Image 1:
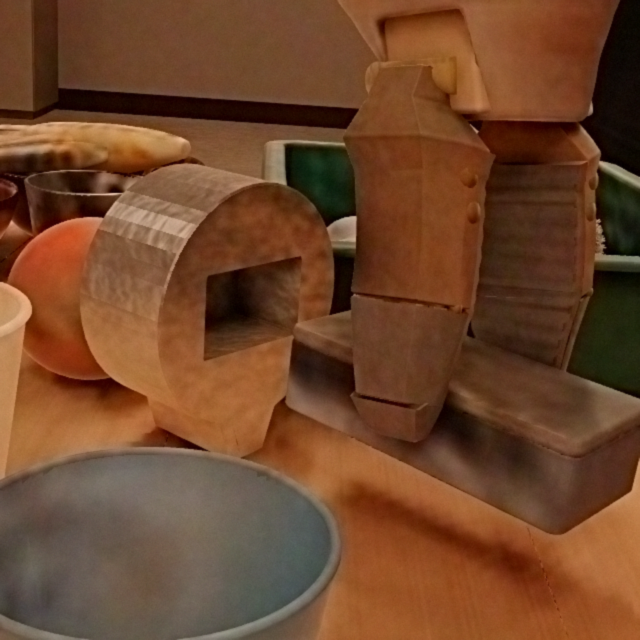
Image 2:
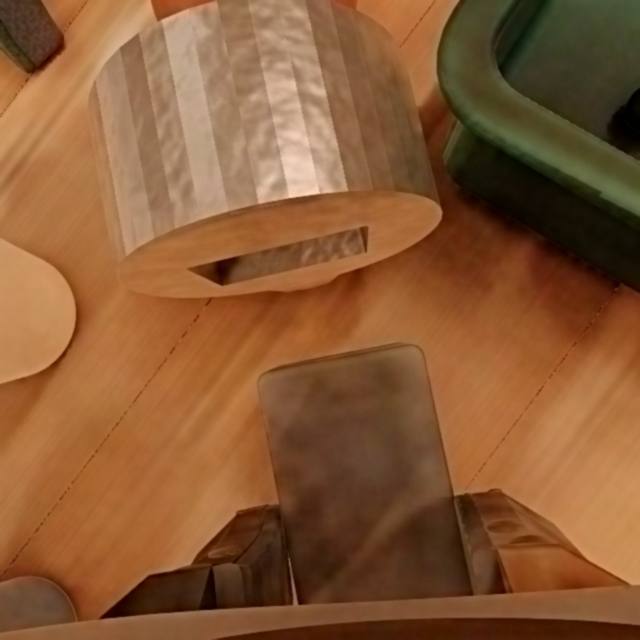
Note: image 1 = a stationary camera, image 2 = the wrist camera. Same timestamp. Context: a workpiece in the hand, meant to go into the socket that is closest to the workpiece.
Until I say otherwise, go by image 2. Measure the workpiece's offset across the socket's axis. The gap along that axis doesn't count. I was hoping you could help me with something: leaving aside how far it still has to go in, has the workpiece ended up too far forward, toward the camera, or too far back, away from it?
back

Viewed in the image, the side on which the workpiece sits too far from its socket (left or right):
Right

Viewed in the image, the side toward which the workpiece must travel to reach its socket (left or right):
Left

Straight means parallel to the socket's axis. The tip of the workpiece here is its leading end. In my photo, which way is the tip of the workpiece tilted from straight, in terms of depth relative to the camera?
Toward the camera
